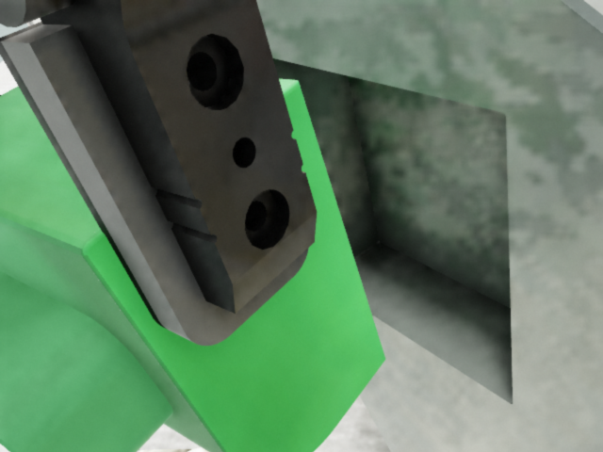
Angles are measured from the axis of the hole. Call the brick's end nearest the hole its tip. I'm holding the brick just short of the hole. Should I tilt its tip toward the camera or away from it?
Toward the camera.
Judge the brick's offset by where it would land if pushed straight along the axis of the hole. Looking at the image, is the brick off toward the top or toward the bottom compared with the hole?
It's off toward the top of the image.
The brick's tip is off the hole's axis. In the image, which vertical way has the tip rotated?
Up
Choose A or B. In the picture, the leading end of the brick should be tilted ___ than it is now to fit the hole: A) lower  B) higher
A
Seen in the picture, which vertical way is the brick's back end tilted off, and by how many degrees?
Down, 12°
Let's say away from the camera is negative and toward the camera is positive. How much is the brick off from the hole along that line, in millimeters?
-8.3 mm
